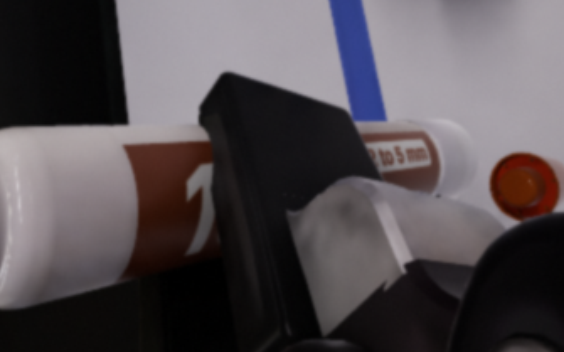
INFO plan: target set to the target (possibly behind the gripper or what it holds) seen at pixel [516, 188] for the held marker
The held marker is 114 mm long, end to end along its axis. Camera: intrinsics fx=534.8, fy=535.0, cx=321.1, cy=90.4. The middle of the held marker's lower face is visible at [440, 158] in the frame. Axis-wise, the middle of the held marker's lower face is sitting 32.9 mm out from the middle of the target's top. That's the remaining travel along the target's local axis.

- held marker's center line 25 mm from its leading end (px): [379, 166]
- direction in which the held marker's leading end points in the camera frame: [0.64, 0.04, 0.77]
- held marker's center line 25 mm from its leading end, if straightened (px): [381, 163]
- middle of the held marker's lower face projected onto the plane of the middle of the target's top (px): [494, 154]
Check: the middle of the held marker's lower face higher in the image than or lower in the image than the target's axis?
higher
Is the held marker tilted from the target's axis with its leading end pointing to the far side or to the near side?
near side
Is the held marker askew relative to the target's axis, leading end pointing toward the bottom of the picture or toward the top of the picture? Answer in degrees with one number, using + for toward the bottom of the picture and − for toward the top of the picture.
-1
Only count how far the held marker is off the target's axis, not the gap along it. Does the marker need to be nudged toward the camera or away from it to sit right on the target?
Toward it
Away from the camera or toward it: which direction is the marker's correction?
Toward the camera.
